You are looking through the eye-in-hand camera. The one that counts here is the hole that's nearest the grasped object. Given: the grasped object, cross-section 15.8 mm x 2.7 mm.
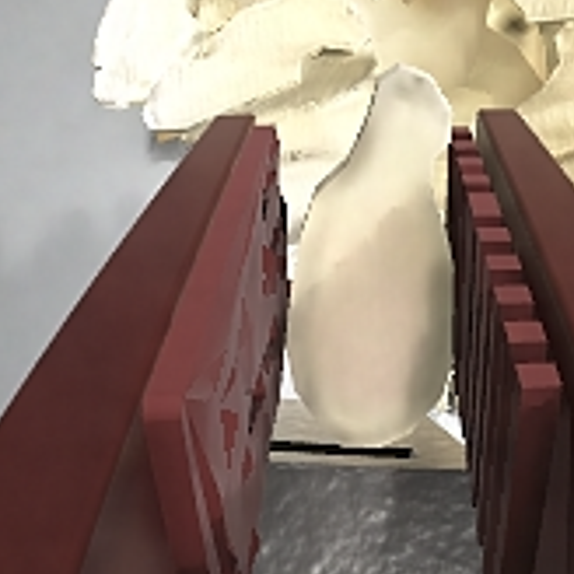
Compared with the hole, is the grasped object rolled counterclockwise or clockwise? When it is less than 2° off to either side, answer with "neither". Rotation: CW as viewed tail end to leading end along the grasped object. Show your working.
Across its leading end, its midline runs from (324, 440) to (403, 443)
Matched to the hole, that would run from (324, 440) to (403, 443)
So it's rolled about 0°
Answer: neither

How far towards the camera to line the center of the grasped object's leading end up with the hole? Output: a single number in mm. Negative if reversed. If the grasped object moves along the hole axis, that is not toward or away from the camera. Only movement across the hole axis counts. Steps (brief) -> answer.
Leading end at (364, 441), hole at (327, 448)
Gap along the axis ≈ 2.2 mm
Pushed straight in, it lands at (362, 464)
Its miss has a component of 12.5 px closer to the camera
Scale that way ≈ 2.16 px/mm
Offset = 12.5 / 2.16 = 5.8 mm
Answer: -5.8

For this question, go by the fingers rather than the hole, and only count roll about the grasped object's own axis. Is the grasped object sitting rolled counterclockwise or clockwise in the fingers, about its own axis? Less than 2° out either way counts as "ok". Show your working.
Across its leading end, its midline runs from (324, 440) to (403, 443)
Square in the fingers, that would run from (324, 438) to (403, 445)
So it's rolled about 7° counterclockwise
Answer: Counterclockwise

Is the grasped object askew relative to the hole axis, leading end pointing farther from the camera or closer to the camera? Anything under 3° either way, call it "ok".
Farther

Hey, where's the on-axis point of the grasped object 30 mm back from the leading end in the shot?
(400, 122)

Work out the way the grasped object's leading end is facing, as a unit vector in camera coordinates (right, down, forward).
[-0.11, 0.96, 0.25]

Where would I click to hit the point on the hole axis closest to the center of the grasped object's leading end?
(329, 427)
